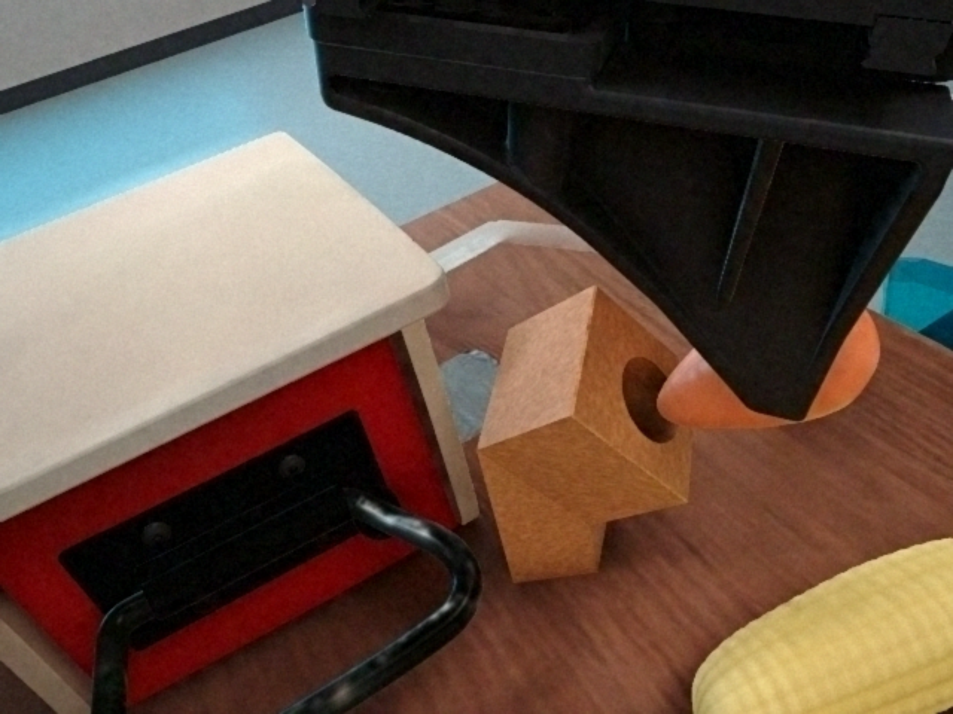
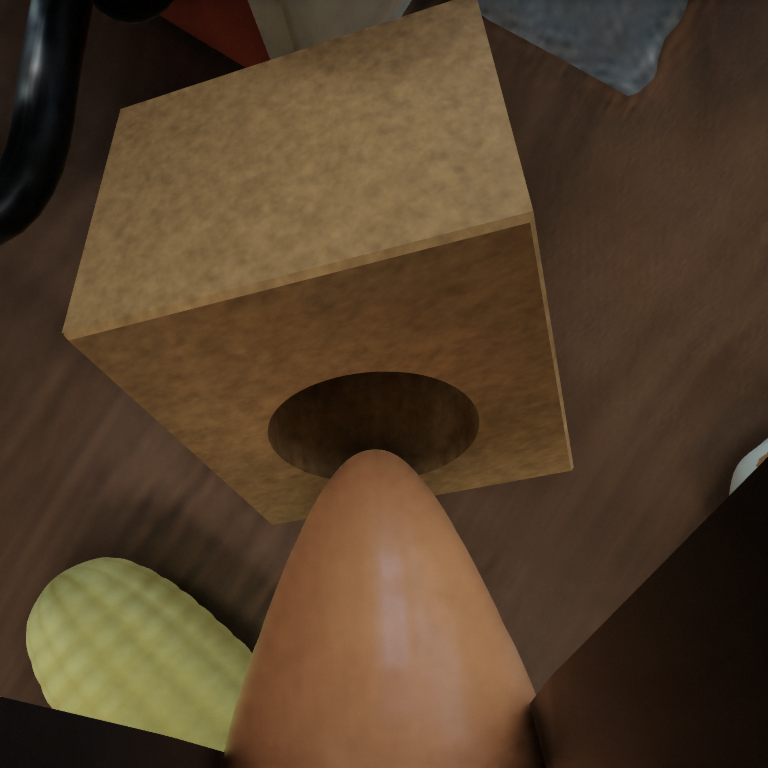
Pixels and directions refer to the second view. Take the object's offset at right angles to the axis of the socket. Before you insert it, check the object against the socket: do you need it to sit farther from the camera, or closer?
Closer
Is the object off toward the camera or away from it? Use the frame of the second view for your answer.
away
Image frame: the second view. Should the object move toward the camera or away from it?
toward
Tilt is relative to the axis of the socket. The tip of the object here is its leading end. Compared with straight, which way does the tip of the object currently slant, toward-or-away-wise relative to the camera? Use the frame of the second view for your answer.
Away from the camera
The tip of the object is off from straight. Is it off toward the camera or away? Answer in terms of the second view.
away
